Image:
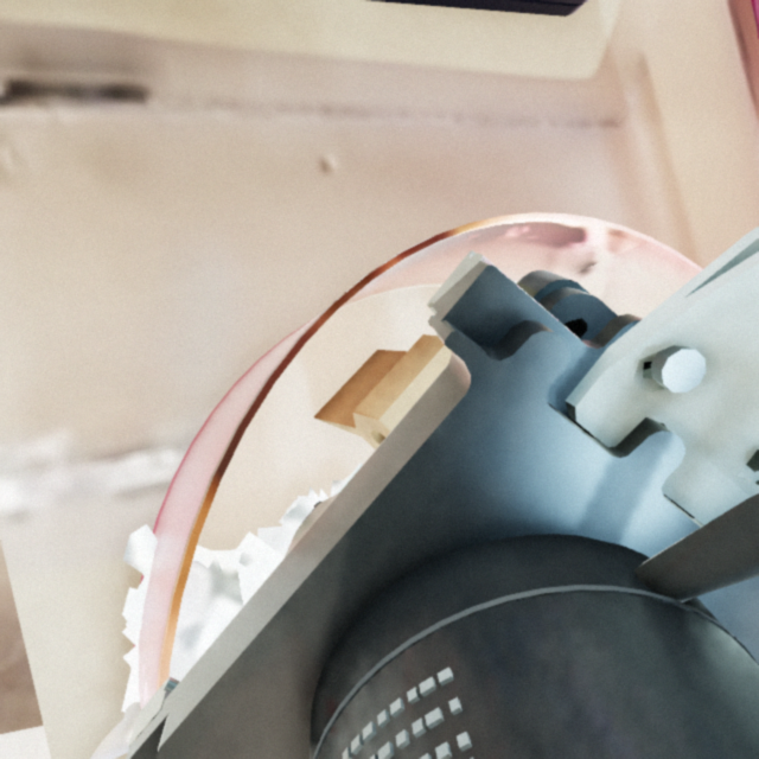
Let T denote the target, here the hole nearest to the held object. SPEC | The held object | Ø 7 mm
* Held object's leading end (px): (362, 464)
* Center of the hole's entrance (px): (381, 440)
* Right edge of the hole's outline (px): (392, 449)
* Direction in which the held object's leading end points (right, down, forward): [0.47, -0.77, 0.43]
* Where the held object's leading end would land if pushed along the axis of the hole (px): (383, 439)
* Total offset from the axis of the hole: 1.8 mm
